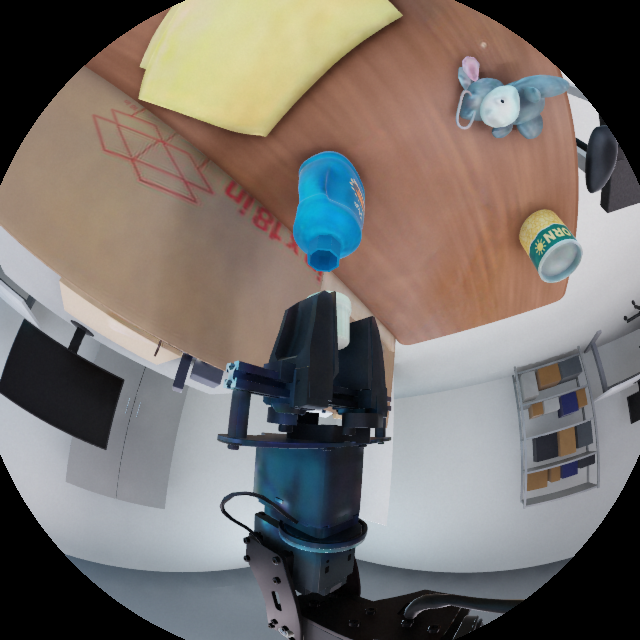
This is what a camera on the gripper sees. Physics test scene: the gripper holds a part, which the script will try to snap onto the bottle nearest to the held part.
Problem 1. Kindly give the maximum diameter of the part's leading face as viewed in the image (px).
48 px
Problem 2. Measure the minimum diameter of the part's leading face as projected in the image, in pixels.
26 px
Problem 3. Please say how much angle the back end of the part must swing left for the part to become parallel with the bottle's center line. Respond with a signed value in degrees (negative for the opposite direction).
7.4
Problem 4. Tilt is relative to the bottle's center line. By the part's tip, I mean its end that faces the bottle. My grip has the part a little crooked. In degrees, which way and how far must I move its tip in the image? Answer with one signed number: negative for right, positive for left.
-7.4°
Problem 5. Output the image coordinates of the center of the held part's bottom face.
(327, 304)
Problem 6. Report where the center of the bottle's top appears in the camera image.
(323, 260)
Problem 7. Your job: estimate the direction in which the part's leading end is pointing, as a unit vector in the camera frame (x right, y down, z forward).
[-0.02, -0.87, 0.49]
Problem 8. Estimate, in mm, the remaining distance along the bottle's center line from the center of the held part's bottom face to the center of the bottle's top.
28.9 mm
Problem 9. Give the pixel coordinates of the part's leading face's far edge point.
(325, 316)
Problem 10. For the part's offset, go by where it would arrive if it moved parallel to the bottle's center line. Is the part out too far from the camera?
Yes
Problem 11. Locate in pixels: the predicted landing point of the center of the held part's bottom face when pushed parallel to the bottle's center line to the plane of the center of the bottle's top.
(331, 266)
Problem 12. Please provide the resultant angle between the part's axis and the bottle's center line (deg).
7.8°
